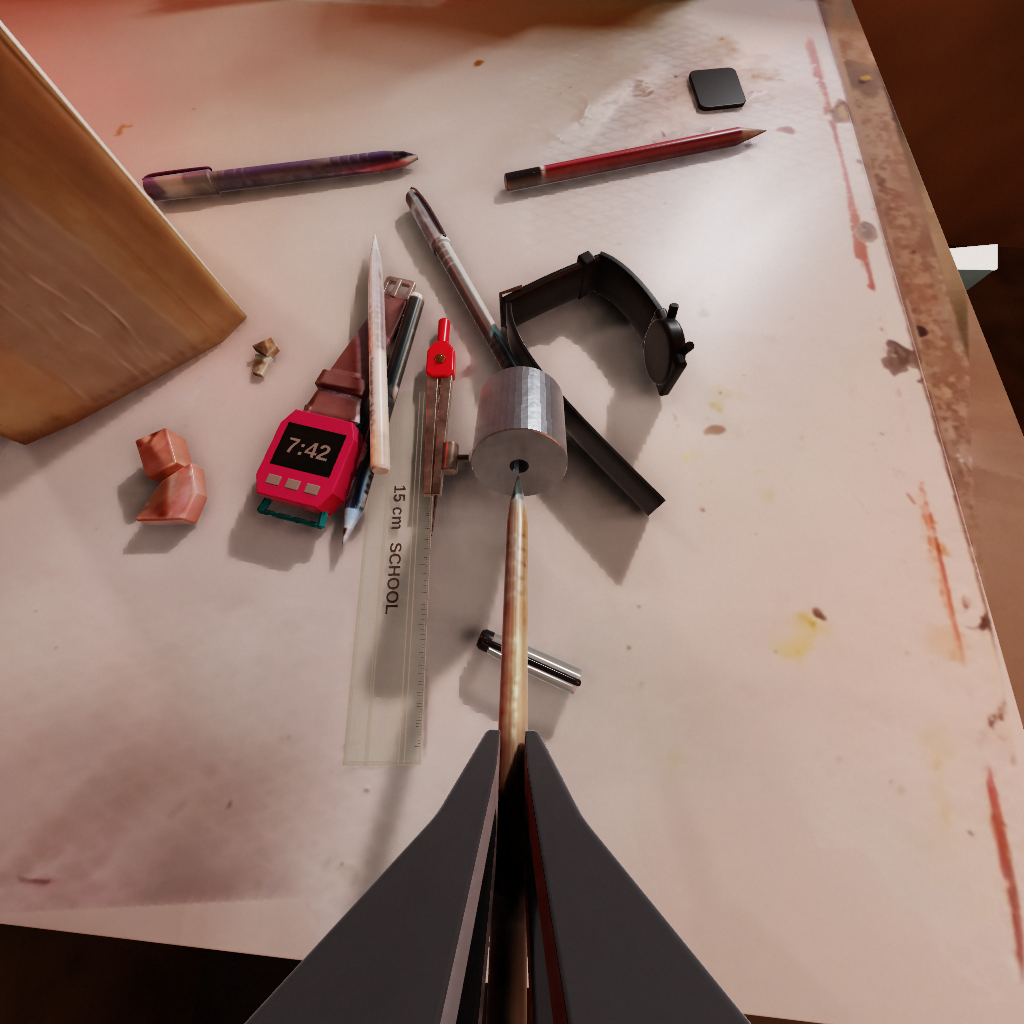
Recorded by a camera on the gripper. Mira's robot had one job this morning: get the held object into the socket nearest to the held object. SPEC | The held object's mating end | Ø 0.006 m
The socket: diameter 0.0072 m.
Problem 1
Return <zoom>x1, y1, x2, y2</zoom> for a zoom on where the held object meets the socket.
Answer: <zoom>430, 420, 550, 540</zoom>
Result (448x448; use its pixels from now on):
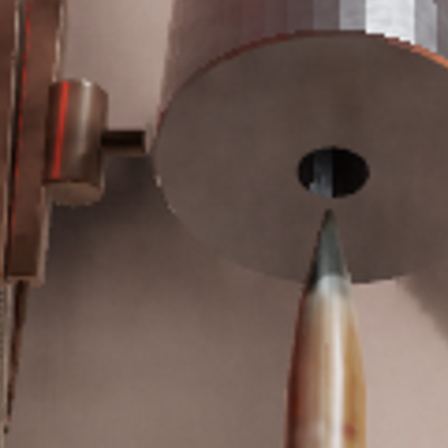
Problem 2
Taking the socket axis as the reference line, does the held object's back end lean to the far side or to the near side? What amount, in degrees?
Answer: Far side, 2°
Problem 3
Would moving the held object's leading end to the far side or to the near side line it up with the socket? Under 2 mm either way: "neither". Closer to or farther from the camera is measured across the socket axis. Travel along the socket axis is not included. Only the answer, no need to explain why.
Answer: Near side
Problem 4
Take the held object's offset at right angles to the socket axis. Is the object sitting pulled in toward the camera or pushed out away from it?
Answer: Pushed out away from the camera, 2.9 mm.
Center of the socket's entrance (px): (332, 172)
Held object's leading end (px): (329, 213)
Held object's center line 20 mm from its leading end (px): (325, 377)
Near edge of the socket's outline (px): (333, 146)
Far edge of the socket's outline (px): (332, 197)
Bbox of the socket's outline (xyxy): [296, 147, 368, 197]
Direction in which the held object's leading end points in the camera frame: [0.03, -0.81, 0.58]
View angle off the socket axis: 46°
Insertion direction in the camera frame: [0.03, -0.80, 0.60]
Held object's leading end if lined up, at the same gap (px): (332, 193)
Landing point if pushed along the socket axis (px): (330, 192)
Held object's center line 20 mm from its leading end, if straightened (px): (324, 374)
